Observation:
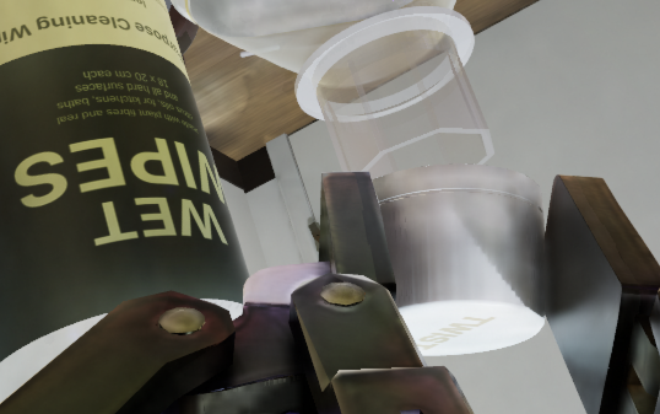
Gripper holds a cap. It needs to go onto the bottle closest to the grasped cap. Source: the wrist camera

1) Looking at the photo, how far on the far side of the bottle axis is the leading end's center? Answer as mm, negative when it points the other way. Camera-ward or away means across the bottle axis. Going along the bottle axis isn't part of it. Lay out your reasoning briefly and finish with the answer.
Leading end at (440, 204), bottle at (422, 169)
Gap along the axis ≈ 9.2 mm
Pushed straight on, it lands at (422, 156)
Its miss has a component of 11.7 px towards the camera
Scale that way ≈ 2.45 px/mm
Offset = 11.7 / 2.45 = 4.8 mm
Answer: -4.8

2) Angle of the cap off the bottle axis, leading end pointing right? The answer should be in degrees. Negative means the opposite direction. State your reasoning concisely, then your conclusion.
Leading end at (440, 204)
20 mm back along its center line: (448, 322)
If it were straight, that would be at (482, 315)
The difference has a component of 34.2 px left
At about 6.46 px/mm, that's 34.2 / 6.46 = 5.3 mm
Its back end leans asin(5.3 / 20) = 15° that way, so its leading end points right
Answer: 15
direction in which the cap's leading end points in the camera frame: [-0.01, -0.94, 0.33]
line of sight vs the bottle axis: 66 deg
